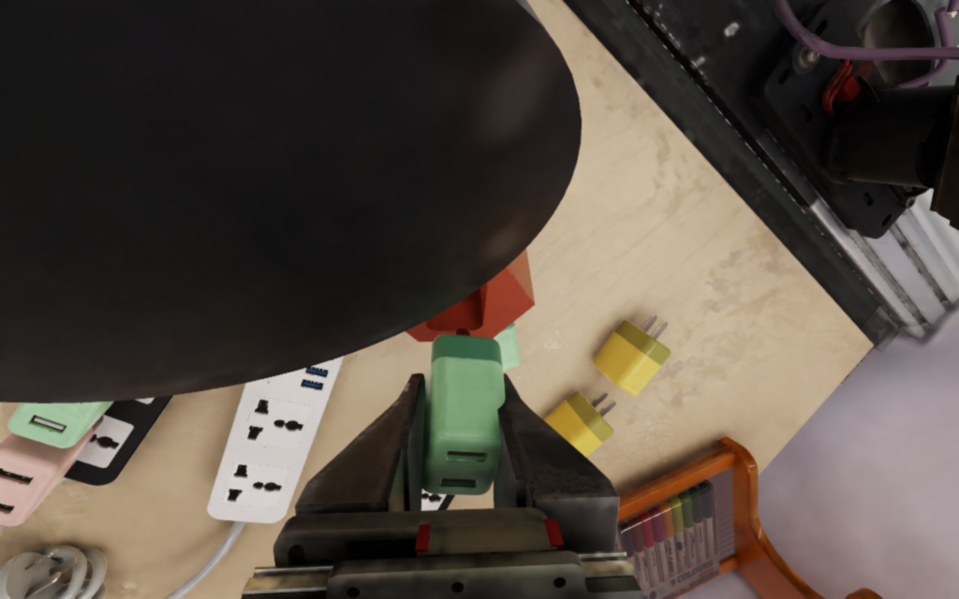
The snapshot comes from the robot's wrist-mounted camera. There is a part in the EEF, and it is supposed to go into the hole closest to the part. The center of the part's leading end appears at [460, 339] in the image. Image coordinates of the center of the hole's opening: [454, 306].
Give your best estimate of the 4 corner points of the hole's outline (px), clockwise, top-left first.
[421, 278], [488, 277], [482, 330], [426, 331]

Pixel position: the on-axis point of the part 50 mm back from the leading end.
[461, 439]

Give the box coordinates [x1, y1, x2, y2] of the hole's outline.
[421, 277, 488, 331]

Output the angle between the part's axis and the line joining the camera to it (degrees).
46°

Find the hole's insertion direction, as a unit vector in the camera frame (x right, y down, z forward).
[-0.05, -0.81, 0.58]

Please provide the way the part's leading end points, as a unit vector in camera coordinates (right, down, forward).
[-0.04, -0.65, 0.76]

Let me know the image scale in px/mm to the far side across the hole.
1.2

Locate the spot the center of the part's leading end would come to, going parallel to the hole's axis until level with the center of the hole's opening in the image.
[459, 311]

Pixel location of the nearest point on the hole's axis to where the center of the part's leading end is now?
[455, 335]

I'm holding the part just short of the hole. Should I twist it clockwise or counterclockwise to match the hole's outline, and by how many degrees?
Counterclockwise, 7 degrees.

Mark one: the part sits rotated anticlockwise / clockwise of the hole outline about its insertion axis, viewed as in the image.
clockwise

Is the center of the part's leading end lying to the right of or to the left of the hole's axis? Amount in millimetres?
right, 2.1 mm

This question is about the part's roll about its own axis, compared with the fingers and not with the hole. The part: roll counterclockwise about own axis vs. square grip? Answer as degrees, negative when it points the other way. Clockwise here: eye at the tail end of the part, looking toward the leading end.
-9

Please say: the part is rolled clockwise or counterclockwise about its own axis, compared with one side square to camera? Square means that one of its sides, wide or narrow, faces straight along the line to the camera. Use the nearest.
clockwise

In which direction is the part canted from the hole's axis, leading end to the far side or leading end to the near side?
far side

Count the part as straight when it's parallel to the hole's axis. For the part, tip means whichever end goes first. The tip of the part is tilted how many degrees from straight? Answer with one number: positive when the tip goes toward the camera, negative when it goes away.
-14°

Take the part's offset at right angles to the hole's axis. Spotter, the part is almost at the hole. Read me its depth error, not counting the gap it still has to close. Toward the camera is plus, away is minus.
-3.7 mm

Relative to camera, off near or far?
Far
